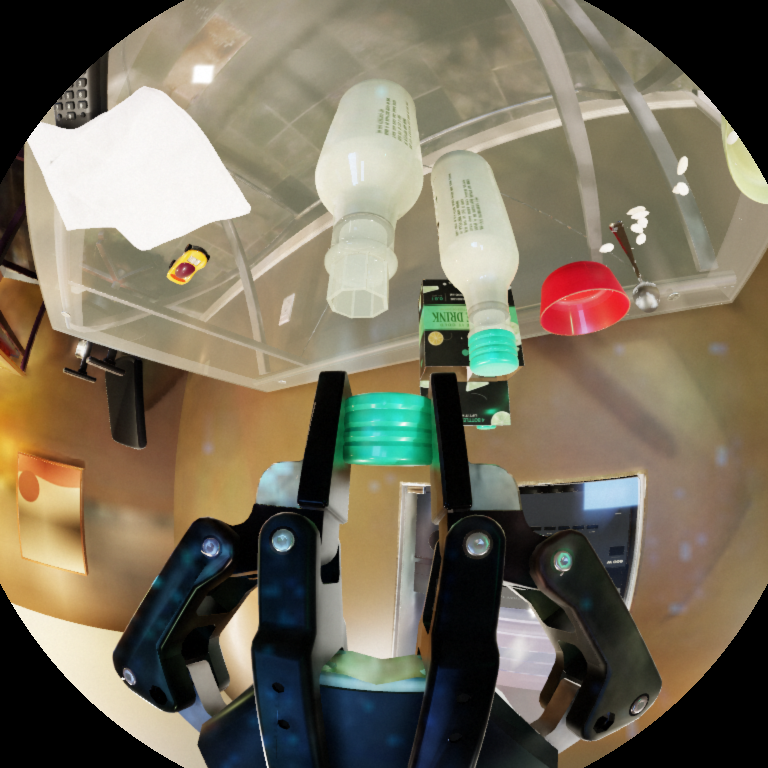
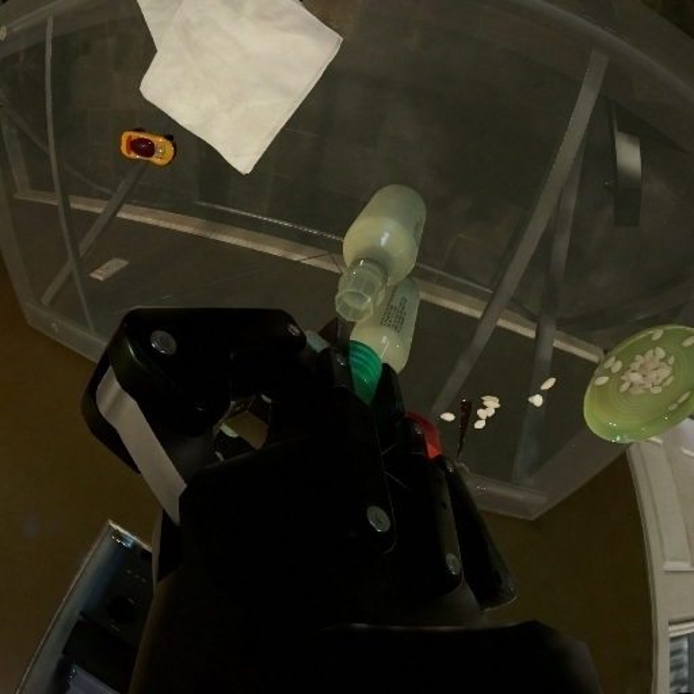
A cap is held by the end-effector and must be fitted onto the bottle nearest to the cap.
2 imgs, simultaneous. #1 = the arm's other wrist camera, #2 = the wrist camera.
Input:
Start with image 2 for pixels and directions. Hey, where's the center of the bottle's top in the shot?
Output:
(354, 305)
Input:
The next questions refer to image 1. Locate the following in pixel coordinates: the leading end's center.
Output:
(389, 401)
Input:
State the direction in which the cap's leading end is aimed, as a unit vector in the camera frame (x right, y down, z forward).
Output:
[0.02, -0.96, 0.26]
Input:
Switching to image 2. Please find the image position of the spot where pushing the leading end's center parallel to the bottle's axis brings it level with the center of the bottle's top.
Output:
(368, 320)
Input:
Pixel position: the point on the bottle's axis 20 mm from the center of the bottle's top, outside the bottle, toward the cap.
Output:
(343, 329)
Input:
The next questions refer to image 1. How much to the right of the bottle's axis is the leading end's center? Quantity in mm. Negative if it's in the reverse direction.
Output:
11
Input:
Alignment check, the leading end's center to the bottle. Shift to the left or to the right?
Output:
left
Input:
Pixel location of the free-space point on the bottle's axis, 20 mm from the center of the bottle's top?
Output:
(354, 362)
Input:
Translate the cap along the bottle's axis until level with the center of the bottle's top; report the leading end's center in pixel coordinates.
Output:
(391, 303)
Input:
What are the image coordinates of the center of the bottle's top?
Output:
(357, 304)
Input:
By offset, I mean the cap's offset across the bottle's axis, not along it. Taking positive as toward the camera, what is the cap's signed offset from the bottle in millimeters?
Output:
+1 mm
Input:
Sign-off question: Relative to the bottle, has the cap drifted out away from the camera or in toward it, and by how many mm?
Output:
In toward the camera, 1 mm
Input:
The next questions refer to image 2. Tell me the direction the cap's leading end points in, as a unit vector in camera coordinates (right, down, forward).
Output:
[0.26, -0.62, 0.74]
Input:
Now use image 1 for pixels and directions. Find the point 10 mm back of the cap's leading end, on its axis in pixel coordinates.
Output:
(388, 437)
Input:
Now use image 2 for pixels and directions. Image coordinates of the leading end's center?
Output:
(353, 362)
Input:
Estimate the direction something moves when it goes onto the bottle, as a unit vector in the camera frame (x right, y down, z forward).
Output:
[0.26, -0.62, 0.74]
